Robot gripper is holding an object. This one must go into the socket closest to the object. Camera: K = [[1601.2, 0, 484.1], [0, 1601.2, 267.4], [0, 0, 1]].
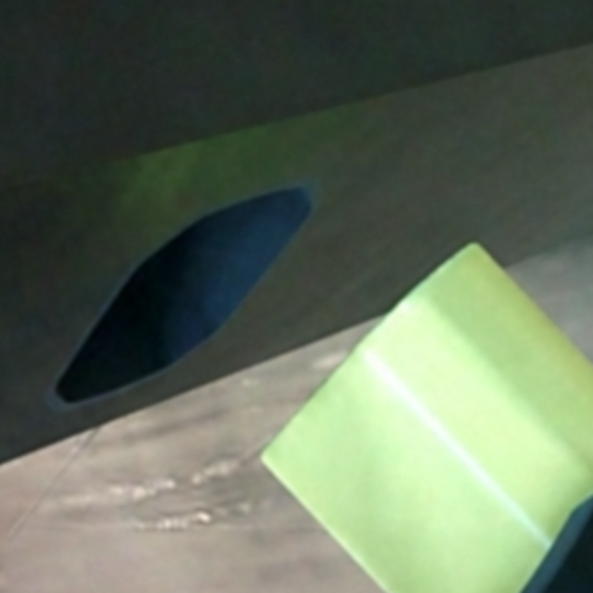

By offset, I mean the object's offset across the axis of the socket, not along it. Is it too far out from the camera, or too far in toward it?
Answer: Too far in toward the camera, 0.9 mm.
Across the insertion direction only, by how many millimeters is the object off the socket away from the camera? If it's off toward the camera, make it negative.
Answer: -0.9 mm
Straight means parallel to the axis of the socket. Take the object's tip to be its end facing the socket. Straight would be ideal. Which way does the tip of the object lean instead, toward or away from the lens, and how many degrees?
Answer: Toward the lens, 8.0°
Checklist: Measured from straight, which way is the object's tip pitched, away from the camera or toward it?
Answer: The tip is pitched 8.0° toward the camera.
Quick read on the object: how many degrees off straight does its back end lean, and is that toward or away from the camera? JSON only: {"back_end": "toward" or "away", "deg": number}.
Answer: {"back_end": "away", "deg": 8.0}
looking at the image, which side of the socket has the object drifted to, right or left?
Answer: right
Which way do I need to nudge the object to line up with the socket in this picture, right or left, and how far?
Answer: Left, 8.7 mm
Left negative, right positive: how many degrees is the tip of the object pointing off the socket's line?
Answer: -10.2°
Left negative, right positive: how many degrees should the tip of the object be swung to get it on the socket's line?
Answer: 10.2°
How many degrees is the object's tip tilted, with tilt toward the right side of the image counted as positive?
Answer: -10.2°
